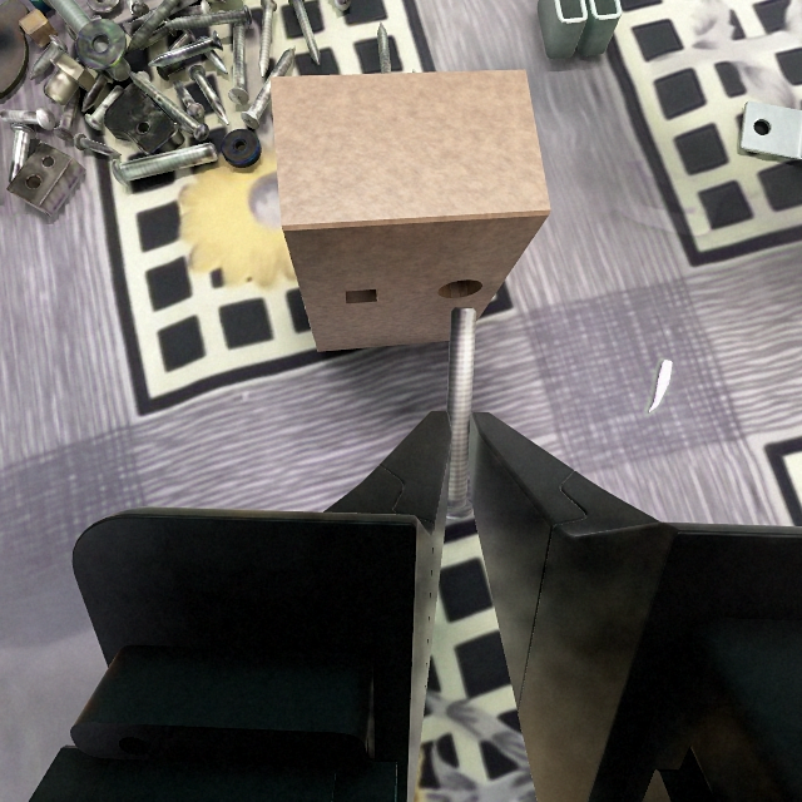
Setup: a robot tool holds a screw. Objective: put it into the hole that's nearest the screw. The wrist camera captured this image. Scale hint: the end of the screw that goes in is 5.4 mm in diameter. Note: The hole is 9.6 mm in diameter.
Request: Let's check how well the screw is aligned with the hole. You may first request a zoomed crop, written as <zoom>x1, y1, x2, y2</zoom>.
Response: <zoom>360, 250, 550, 440</zoom>
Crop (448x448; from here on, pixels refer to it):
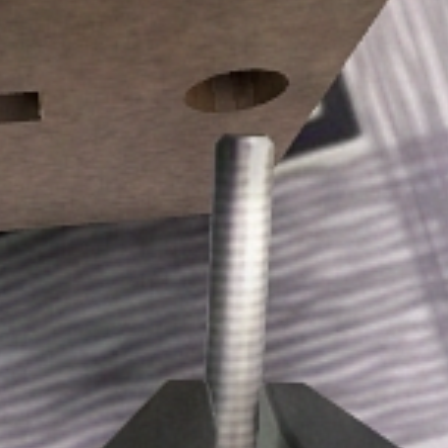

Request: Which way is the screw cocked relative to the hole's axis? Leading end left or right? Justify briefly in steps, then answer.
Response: Leading end at [244, 135]
20 mm back along its center line: [234, 349]
If it were straight, that would be at [275, 350]
The difference has a component of 41.2 px left
At about 10.97 px/mm, that's 41.2 / 10.97 = 3.8 mm
Its tail end leans asin(3.8 / 20) = 11° that way, so its leading end points right
Answer: right

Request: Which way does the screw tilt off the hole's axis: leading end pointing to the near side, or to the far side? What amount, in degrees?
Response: 23° to the near side
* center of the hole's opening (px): [236, 91]
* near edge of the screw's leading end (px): [242, 136]
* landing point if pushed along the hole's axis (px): [238, 91]
